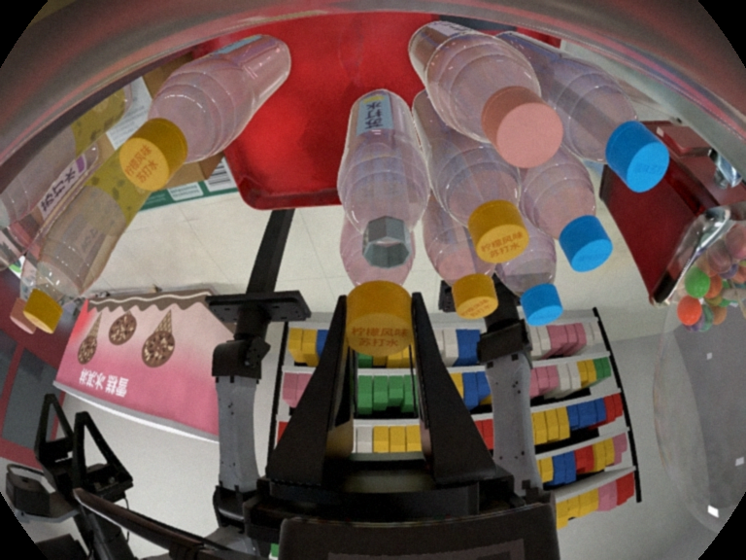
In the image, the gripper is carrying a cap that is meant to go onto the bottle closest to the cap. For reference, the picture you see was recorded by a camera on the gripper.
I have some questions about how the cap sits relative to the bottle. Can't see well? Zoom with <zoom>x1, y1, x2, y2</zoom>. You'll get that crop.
<zoom>300, 190, 470, 360</zoom>
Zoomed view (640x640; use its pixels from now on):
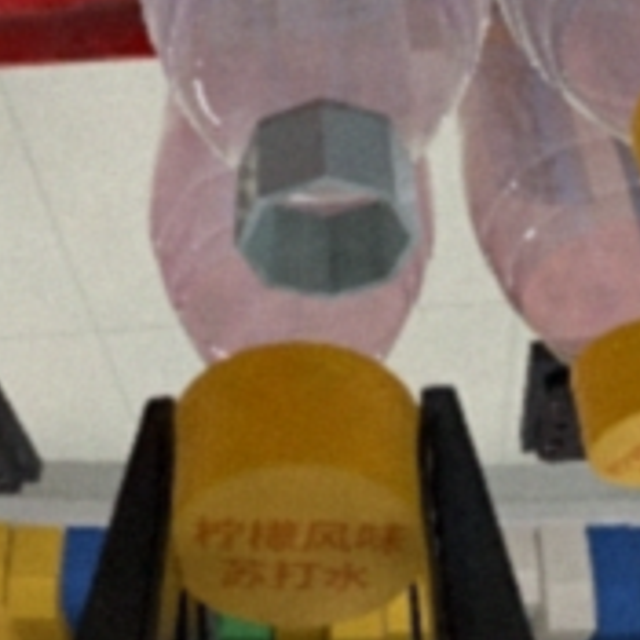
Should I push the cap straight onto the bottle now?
Not yet. Swing the cap's tail end 13.1 deg to the far side, pivoting on its leading end. Shift the cap 4.9 mm right and 2.2 mm to the near side. Then guide it straight on.
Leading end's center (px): x=296, y=437
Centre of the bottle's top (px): x=328, y=243
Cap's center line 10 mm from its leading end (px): x=297, y=498
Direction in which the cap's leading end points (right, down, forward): [0.00, -0.65, 0.76]
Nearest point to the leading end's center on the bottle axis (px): x=336, y=427
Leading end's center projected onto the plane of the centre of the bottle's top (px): x=293, y=254
